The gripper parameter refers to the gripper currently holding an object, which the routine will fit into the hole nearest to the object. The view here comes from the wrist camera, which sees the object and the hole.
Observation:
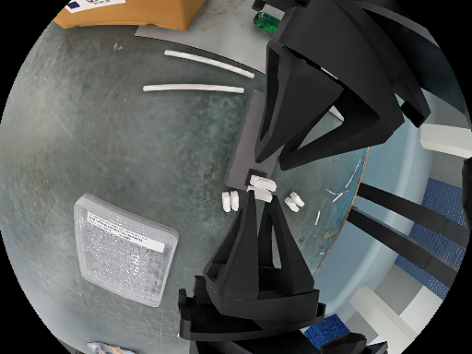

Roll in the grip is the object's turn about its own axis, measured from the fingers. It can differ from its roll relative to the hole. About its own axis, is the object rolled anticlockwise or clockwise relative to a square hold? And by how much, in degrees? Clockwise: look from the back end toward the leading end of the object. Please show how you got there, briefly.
Across its leading end, its midline runs from (255, 195) to (262, 177)
Square in the fingers, that would run from (255, 195) to (262, 177)
So it's rolled about 0°
=> 0°
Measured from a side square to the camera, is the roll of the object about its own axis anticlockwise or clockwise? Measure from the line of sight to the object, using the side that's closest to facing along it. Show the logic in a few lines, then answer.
Across its leading end, its midline runs from (255, 195) to (262, 177)
Square to the camera, that would run from (252, 193) to (265, 179)
So it's rolled about 27° anticlockwise
=> Anticlockwise
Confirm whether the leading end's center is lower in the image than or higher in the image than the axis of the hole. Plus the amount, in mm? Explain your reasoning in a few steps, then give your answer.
Leading end at (259, 186), hole at (256, 179)
Gap along the axis ≈ 28.8 mm
Pushed straight in, it lands at (249, 178)
Its miss has a component of 0.8 px toward the top of the picture
Scale that way ≈ 0.94 px/mm
Offset = 0.8 / 0.94 = 0.9 mm
=> Higher, 0.9 mm
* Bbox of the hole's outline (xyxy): [244, 167, 267, 189]
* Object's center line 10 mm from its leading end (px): (262, 190)
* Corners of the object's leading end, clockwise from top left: (252, 174), (271, 180), (265, 197), (245, 193)
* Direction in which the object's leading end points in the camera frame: [-0.19, -0.25, 0.95]
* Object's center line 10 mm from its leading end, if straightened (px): (263, 190)
